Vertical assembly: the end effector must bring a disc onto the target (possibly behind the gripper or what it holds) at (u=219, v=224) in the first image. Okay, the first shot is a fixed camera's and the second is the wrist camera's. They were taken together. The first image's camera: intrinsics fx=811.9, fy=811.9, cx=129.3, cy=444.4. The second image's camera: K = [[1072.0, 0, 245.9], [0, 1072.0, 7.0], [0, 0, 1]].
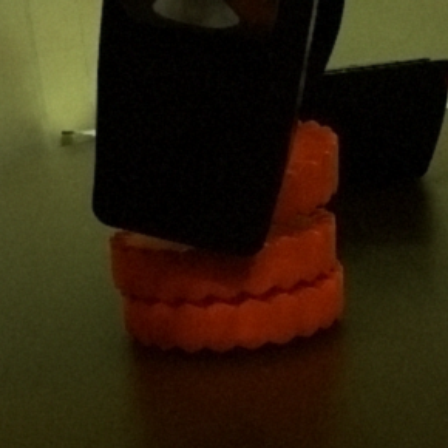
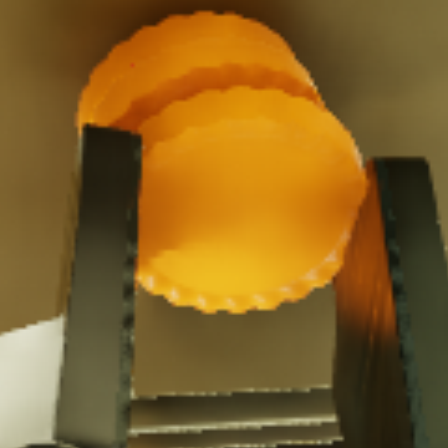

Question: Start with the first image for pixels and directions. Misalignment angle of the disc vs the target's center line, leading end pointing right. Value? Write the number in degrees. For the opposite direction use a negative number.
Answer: 1
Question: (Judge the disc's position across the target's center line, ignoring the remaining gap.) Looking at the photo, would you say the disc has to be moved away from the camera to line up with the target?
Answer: No
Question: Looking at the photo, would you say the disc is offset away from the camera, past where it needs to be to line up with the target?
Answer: Yes
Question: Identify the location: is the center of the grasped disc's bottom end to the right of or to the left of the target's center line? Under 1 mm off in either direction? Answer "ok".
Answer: ok
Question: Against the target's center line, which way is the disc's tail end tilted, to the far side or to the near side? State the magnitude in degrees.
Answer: 10 degrees to the near side
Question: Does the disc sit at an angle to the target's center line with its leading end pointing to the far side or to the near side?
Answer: far side
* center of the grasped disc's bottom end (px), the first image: [221, 196]
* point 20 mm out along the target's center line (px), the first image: [208, 71]
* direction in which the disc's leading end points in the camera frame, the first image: [0.14, 0.81, 0.56]
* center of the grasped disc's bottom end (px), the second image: [236, 186]
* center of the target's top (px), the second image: [216, 166]
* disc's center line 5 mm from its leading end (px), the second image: [240, 213]
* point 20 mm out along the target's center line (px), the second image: [258, 280]
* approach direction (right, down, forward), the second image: [-0.26, -0.53, 0.81]
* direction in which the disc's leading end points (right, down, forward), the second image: [-0.09, -0.54, 0.84]
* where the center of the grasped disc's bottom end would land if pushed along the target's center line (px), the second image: [229, 167]
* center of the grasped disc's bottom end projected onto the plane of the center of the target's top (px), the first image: [223, 222]
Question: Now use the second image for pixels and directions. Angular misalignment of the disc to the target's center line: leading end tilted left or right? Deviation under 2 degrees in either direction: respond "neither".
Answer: right
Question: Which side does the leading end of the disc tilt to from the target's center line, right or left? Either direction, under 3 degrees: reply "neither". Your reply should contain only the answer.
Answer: right
